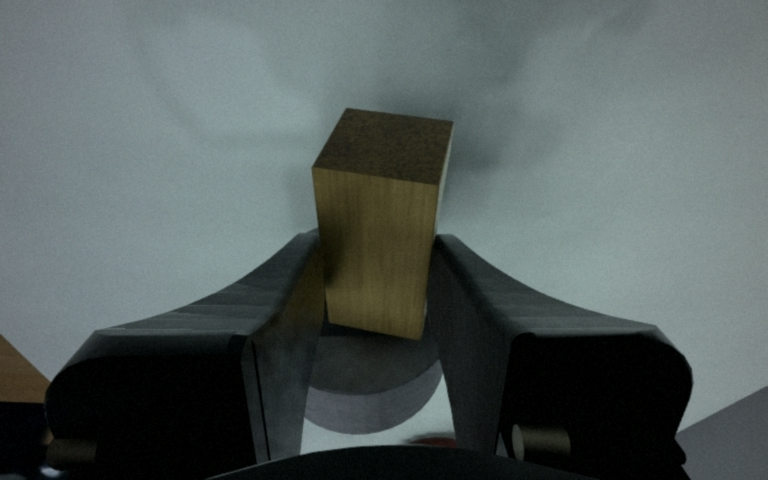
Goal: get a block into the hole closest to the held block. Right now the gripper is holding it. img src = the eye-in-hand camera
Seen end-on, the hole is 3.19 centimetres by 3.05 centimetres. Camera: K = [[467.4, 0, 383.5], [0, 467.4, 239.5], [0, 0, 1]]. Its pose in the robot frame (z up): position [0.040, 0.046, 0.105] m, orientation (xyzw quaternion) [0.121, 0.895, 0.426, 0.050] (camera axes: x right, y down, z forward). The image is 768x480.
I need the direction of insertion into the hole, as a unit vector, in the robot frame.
[0.28, 0.96, 0.00]
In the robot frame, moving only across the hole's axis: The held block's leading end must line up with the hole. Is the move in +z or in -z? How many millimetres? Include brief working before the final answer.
Move right ≈ -8.5 mm, along [-0.96, 0.28, 0.00]
Move away from the camera ≈ 2.6 mm, along [0.00, 0.00, -1.00]
z: -8.5 × 0.0 + 2.6 × -1.0 = -2.6 mm
Answer: -z, 2.6 mm
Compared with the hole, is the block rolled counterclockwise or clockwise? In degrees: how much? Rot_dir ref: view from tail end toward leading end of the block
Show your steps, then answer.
Across its leading end, its midline runs from [340, 288] to [427, 305]
Matched to the hole, that would run from [339, 297] to [428, 296]
So it's rolled about 14° clockwise
Answer: Clockwise, 14°
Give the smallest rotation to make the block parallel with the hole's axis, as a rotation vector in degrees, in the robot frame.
[-6, 2, 0]
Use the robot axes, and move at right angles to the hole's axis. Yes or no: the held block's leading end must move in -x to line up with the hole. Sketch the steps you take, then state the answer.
Move right ≈ -8.5 mm, along [-0.96, 0.28, 0.00]
Move away from the camera ≈ 2.6 mm, along [0.00, 0.00, -1.00]
x: -8.5 × -0.96 + 2.6 × 0.0 = 8.2 mm
Answer: No
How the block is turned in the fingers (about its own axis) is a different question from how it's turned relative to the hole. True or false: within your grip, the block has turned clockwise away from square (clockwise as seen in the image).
True
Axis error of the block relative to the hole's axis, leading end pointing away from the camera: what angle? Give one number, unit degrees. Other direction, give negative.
-6
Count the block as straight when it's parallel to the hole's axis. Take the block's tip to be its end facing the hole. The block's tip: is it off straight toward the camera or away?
Toward, by 6°.
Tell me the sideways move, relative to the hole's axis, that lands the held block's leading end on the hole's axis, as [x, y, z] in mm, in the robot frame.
[8.2, -2.4, -2.5]
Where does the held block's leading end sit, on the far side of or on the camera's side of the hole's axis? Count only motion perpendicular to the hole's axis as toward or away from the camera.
Camera's side
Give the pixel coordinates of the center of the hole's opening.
[357, 294]
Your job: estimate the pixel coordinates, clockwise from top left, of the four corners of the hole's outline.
[313, 258], [403, 258], [408, 335], [305, 336]
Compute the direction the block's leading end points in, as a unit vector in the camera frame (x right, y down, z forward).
[-0.01, 0.72, 0.70]
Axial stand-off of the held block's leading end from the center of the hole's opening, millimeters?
2.7 mm
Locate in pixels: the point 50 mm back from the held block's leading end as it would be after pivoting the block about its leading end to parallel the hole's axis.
[388, 185]
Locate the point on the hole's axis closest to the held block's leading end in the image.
[357, 290]
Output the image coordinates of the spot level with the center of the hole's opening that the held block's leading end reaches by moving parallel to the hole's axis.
[383, 301]
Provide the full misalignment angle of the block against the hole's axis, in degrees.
6°
